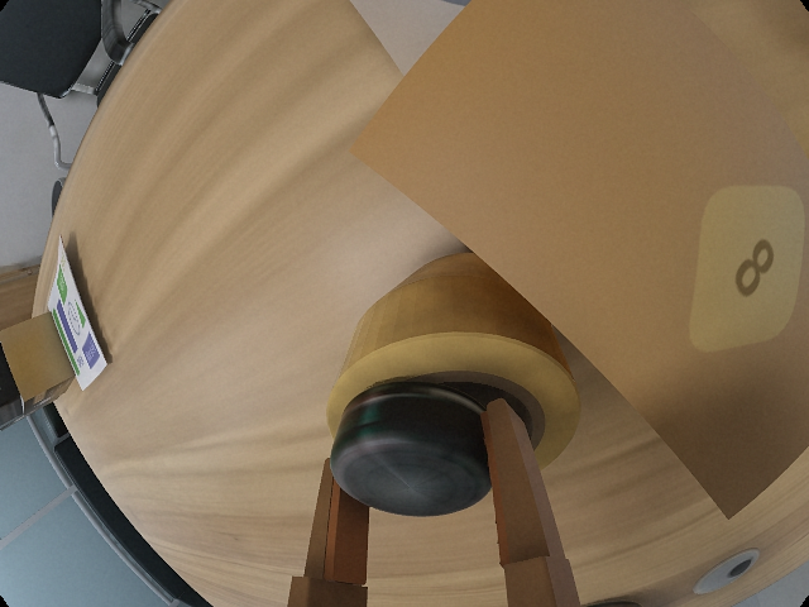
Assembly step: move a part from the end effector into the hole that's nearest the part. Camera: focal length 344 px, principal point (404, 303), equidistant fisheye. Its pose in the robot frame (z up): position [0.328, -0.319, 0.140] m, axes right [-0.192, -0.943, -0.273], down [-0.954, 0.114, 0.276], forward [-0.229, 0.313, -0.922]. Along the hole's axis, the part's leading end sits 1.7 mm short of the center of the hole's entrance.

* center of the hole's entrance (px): (454, 438)
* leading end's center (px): (417, 434)
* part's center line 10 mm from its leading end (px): (413, 465)
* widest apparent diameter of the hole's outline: 158 px
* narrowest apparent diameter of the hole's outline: 96 px
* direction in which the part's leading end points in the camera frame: [0.11, -0.50, 0.86]
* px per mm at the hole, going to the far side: 2.1
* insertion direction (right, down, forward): [0.09, -0.51, 0.86]
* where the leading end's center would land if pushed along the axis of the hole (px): (417, 430)
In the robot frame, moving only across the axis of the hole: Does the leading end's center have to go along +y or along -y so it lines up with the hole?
-y
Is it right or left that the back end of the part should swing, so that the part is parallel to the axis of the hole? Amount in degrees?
1° right
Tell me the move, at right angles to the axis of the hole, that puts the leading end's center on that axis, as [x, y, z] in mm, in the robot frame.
[-4.9, -9.0, -2.6]
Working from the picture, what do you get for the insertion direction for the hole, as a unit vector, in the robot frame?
[0.27, 0.12, -0.95]
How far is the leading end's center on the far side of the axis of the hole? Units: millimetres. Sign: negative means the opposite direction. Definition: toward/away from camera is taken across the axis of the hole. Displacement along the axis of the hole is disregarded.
-3.3
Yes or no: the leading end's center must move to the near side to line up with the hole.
no
